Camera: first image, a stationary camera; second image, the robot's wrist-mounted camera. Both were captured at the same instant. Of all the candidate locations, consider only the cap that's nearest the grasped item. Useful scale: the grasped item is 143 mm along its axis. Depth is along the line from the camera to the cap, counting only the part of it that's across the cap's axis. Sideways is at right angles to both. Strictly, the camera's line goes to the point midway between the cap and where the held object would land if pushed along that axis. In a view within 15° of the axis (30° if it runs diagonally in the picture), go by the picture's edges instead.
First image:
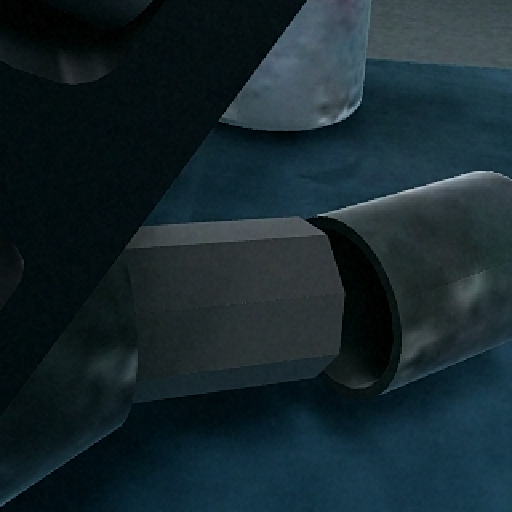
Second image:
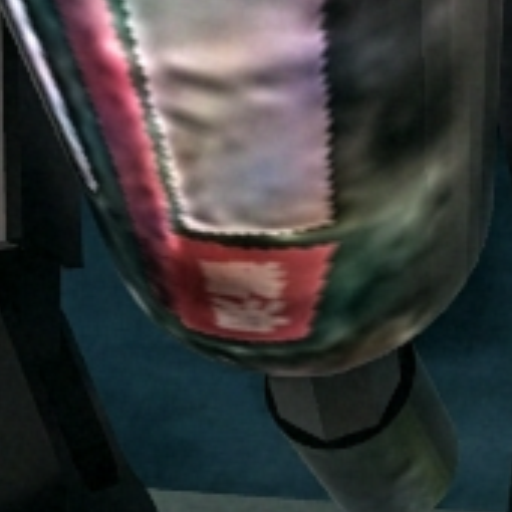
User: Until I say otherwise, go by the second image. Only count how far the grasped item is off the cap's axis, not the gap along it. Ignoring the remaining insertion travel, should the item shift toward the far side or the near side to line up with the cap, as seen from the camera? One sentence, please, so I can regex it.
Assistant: It should shift toward the far side.

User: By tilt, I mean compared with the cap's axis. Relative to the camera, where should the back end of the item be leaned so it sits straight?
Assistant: Away from the camera

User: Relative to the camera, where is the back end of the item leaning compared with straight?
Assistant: Toward the camera

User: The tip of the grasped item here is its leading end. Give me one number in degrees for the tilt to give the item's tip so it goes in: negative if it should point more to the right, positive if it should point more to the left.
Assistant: -10°

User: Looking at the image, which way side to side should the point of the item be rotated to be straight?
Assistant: Right
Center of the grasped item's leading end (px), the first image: (307, 296)
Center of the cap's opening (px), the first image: (337, 309)
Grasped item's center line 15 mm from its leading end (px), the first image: (205, 307)
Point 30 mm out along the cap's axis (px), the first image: (155, 372)
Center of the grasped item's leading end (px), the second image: (332, 373)
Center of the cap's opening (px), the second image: (338, 370)
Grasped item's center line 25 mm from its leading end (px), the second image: (318, 297)
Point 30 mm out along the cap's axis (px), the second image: (278, 276)
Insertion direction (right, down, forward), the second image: [0.34, 0.71, 0.61]
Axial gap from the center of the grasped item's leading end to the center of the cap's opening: 5.5 mm
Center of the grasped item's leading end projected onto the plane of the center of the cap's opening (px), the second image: (342, 389)
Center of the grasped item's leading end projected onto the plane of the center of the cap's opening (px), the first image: (338, 286)

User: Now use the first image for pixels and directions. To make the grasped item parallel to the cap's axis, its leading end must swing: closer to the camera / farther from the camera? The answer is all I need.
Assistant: Farther

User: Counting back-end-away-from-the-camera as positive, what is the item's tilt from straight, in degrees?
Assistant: 7 degrees
